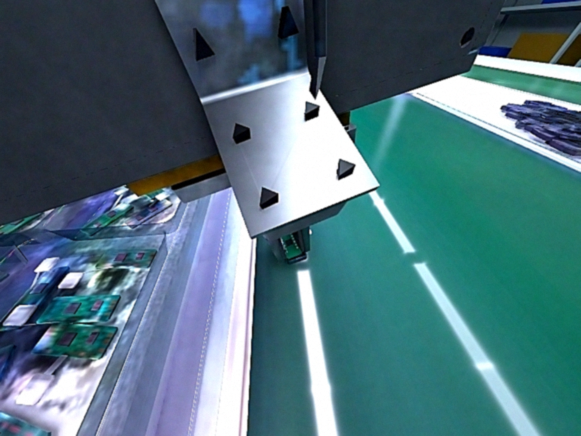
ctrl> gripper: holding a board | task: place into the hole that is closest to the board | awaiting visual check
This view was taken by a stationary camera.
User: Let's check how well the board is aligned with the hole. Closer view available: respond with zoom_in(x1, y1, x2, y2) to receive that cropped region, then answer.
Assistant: zoom_in(240, 200, 340, 300)
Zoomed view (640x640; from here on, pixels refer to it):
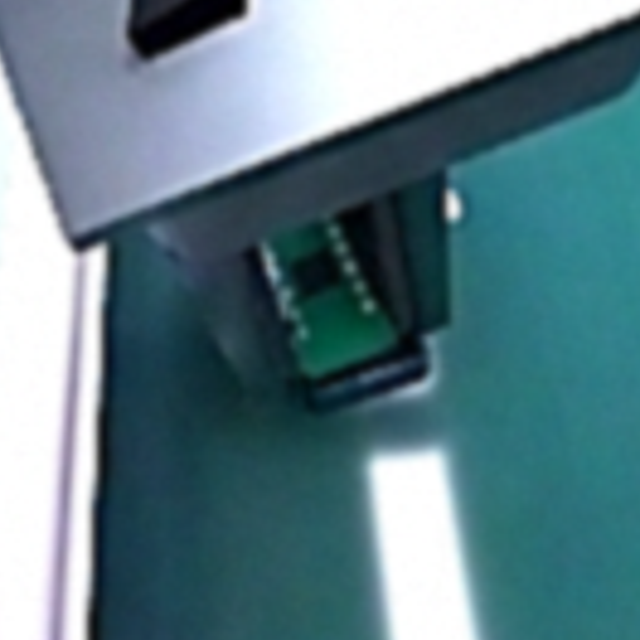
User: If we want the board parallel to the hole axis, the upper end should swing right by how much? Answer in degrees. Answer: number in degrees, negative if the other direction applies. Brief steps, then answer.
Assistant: Leading end at (308, 259)
10 mm back along its center line: (295, 212)
If it were straight, that would be at (309, 202)
The difference has a component of 13.6 px left
At about 9.17 px/mm, that's 13.6 / 9.17 = 1.5 mm
Its upper end leans asin(1.5 / 10) = 9° that way, so its leading end points right
Final answer: 9
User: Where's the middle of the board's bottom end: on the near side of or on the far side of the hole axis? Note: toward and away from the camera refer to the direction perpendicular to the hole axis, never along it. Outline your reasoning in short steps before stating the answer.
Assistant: Leading end at (308, 259), hole at (321, 268)
Gap along the axis ≈ 5.8 mm
Pushed straight in, it lands at (307, 289)
Its miss has a component of 21.2 px to the near side
Scale that way ≈ 6.73 px/mm
Offset = 21.2 / 6.73 = 3.2 mm
Final answer: Near side
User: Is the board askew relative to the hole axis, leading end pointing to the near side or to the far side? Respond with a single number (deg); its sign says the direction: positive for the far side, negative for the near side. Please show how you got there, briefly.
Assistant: If it were straight, the board would be seen about 38° from end-on
It's seen about 31° from end-on
Its upper end leans 38 - 31 = 7° to the near side, so its leading end points to the far side
Final answer: 7
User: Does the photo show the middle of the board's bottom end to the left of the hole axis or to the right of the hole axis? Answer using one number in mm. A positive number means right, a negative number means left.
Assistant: -1.6
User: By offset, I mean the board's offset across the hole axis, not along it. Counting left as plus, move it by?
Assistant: -1.6 mm
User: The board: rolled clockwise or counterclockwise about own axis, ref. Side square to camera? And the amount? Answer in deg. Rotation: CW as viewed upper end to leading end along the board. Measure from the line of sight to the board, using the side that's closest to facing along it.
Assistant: 7 deg counterclockwise
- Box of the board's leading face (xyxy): [225, 151, 400, 382]
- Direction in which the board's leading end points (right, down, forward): [0.13, 0.60, 0.79]
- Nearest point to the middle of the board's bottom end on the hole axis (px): (322, 238)
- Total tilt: 12 deg
